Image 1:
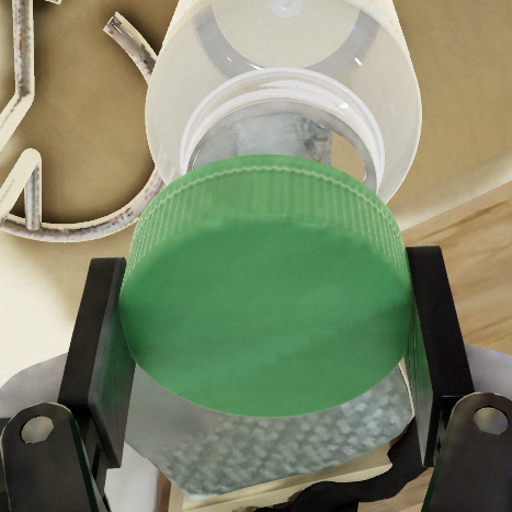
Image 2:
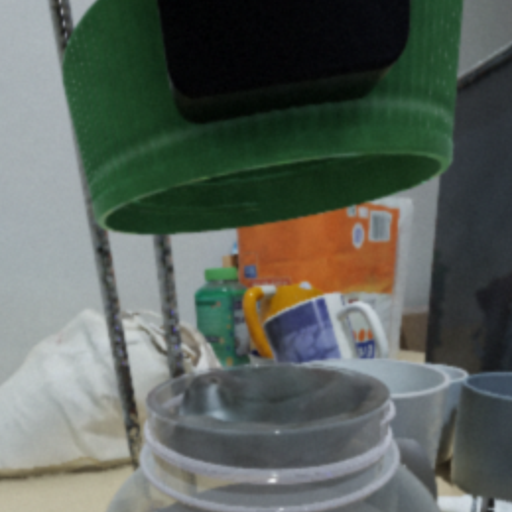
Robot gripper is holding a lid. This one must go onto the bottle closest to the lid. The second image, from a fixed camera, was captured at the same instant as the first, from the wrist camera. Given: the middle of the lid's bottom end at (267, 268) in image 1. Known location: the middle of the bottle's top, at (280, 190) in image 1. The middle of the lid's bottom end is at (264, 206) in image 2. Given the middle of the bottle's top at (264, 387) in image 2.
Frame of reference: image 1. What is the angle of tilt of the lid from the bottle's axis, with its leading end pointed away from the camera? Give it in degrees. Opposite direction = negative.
-5

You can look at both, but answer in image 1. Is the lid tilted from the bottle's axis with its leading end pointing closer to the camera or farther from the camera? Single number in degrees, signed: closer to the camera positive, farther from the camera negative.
5

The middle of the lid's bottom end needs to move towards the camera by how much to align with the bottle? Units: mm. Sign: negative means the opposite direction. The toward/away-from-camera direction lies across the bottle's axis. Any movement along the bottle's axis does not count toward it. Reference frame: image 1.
-0.7

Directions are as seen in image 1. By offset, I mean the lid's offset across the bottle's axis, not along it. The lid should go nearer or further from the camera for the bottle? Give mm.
Further, 0.7 mm.

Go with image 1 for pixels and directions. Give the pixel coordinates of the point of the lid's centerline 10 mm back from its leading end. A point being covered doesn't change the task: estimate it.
(266, 300)

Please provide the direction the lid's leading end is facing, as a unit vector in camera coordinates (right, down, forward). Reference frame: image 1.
[0.02, -0.69, 0.72]

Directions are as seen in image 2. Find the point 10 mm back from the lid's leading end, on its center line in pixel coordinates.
(258, 138)

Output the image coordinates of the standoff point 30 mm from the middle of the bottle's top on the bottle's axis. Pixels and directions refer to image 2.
(261, 222)

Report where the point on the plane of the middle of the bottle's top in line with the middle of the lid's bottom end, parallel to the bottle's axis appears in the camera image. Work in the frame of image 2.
(267, 384)

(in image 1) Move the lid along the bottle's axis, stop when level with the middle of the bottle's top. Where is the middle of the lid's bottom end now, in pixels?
(271, 187)

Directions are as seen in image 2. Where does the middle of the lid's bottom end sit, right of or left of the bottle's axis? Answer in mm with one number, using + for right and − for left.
0.7

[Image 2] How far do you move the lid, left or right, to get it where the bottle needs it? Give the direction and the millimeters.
0.7 mm left

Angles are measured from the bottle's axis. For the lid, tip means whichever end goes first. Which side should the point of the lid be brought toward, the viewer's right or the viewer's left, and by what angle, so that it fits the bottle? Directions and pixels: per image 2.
The viewer's left, 5°
